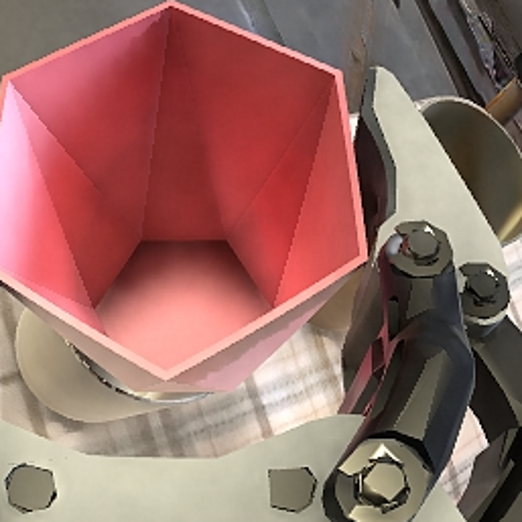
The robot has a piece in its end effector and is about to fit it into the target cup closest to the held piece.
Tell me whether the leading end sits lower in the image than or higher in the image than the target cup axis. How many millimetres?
lower, 11.2 mm
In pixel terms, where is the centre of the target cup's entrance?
(162, 294)
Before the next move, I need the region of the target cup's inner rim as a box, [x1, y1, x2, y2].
[56, 196, 258, 400]
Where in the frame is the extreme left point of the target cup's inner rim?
(55, 281)
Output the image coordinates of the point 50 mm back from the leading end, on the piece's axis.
(177, 257)
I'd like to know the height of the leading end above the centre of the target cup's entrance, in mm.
18.6 mm
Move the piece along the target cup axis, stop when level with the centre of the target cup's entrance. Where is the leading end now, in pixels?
(161, 327)
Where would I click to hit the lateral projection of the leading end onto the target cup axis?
(184, 278)
